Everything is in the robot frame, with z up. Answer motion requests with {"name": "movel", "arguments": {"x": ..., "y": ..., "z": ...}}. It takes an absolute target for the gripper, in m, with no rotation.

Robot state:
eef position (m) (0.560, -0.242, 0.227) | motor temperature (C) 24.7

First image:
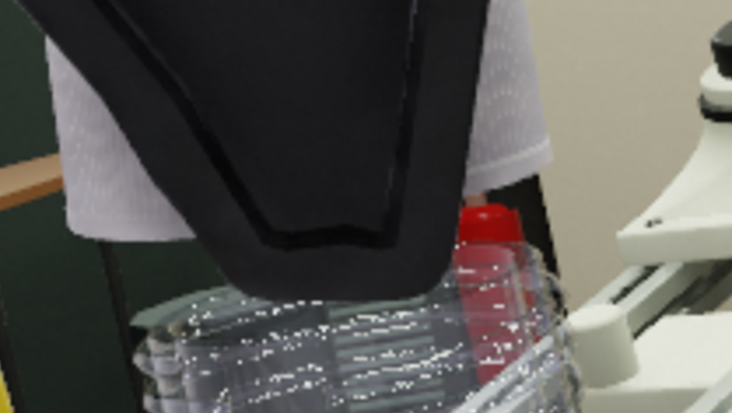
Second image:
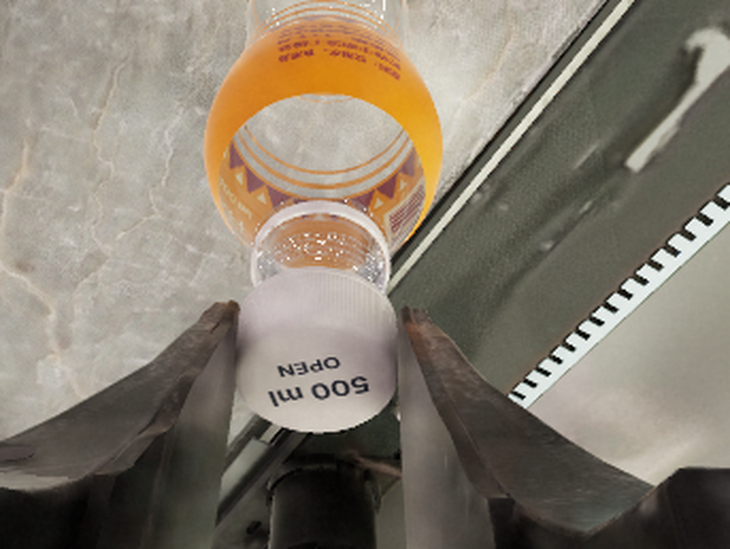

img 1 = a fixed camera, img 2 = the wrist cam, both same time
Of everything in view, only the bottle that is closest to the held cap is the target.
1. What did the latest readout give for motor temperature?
24.7 C
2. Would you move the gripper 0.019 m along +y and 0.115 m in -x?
{"name": "movel", "arguments": {"x": 0.445, "y": -0.223, "z": 0.227}}
